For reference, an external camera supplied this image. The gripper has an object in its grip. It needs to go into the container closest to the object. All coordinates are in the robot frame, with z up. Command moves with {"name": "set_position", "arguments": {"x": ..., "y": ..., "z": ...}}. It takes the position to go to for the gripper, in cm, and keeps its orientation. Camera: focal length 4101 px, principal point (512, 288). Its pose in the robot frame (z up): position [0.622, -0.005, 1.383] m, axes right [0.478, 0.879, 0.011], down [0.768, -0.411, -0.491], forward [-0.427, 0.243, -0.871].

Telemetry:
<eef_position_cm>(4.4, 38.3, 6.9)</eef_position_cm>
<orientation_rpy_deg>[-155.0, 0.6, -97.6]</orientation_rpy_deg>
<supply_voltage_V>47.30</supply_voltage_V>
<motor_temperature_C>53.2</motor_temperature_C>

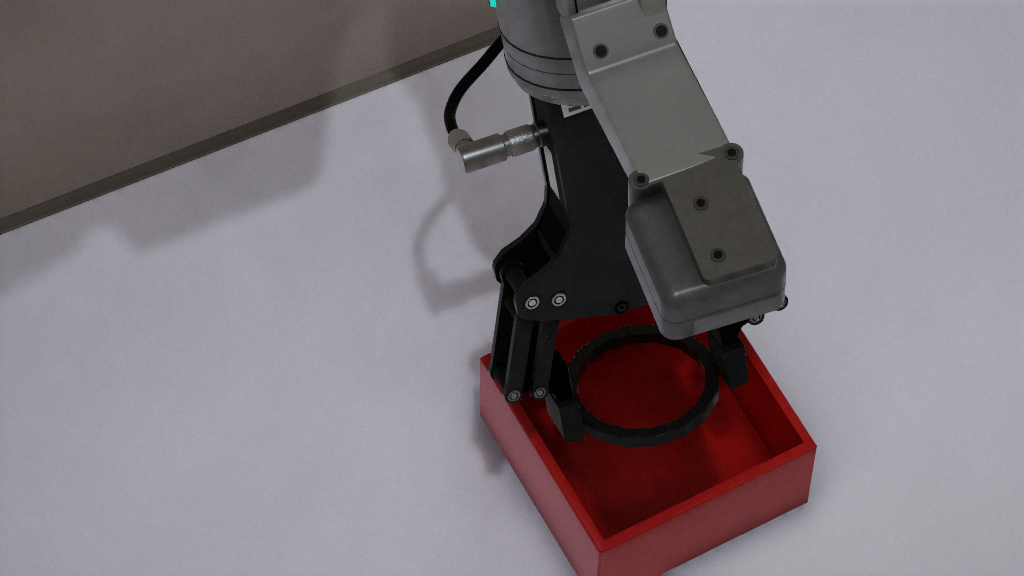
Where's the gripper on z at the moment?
6.9
